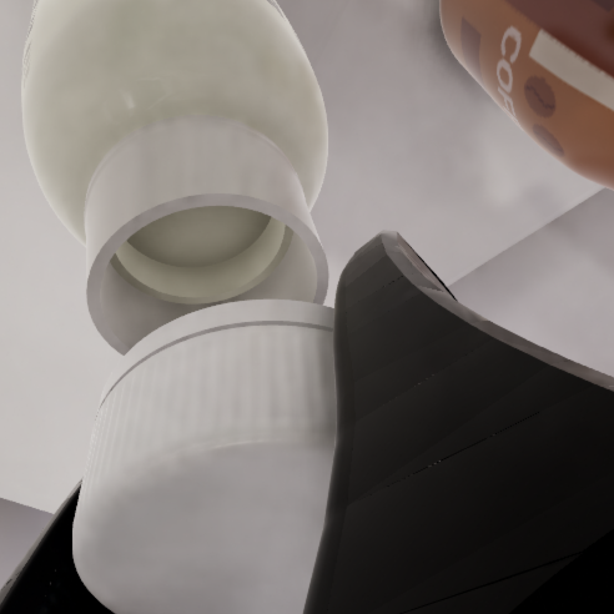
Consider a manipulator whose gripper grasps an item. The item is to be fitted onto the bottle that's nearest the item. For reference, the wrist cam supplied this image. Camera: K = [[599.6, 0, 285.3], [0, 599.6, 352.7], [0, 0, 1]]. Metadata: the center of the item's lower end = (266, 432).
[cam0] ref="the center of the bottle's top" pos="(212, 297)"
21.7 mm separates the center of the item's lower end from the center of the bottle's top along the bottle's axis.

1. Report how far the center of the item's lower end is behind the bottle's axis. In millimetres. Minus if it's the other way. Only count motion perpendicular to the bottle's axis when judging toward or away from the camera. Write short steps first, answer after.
Leading end at (266, 432), bottle at (212, 297)
Gap along the axis ≈ 21.7 mm
Pushed straight on, it lands at (238, 308)
Its miss has a component of 15.7 px away from the viewer
Scale that way ≈ 5.17 px/mm
Offset = 15.7 / 5.17 = 3.0 mm
Answer: 3.0
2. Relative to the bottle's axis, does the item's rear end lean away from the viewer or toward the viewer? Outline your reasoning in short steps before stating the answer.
If it were straight, the item would be seen about 56° from end-on
It's seen about 48° from end-on
Its rear end leans 56 - 48 = 8° toward the viewer, so its leading end points away from the viewer
Answer: toward
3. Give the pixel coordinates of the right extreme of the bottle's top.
(330, 274)
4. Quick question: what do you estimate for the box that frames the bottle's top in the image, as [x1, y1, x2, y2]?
[86, 193, 328, 376]
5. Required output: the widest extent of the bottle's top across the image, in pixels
244 px
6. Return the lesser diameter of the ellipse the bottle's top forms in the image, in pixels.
180 px
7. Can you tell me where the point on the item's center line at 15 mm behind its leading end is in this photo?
(271, 544)
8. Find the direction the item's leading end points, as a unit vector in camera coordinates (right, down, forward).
[-0.06, -0.65, 0.76]
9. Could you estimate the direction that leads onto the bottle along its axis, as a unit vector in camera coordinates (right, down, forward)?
[-0.20, -0.73, 0.65]
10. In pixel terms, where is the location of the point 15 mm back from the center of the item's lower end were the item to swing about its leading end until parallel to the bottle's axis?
(292, 551)
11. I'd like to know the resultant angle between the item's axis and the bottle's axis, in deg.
12°
